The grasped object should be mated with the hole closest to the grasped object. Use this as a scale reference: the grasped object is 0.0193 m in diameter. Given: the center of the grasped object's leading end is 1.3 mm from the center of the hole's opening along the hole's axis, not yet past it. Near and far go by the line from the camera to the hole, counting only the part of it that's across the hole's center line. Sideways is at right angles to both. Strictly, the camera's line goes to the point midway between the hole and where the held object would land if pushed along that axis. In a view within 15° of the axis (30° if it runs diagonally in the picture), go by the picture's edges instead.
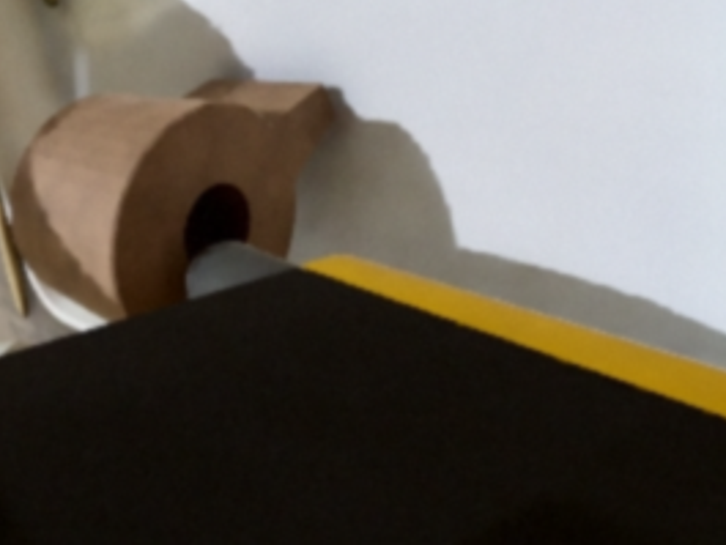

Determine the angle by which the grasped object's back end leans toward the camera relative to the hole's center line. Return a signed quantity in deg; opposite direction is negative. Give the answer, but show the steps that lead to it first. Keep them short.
If it were straight, the grasped object would be seen about 48° from end-on
It's seen about 37° from end-on
Its back end leans 48 - 37 = 11° toward the camera, so its leading end points away from the camera
Answer: 11
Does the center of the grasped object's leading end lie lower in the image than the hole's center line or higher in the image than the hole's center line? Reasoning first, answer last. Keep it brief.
Leading end at [210, 272], hole at [219, 229]
Gap along the axis ≈ 1.3 mm
Pushed straight in, it lands at [206, 270]
Its miss has a component of 43.5 px down in the image
Scale that way ≈ 4.74 px/mm
Offset = 43.5 / 4.74 = 9.2 mm
Answer: lower
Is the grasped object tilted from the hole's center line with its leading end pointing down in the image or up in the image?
up
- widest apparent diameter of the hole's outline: 94 px
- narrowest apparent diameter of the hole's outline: 63 px
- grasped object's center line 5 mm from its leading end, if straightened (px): [227, 279]
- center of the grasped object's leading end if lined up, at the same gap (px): [223, 230]
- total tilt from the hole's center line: 13°
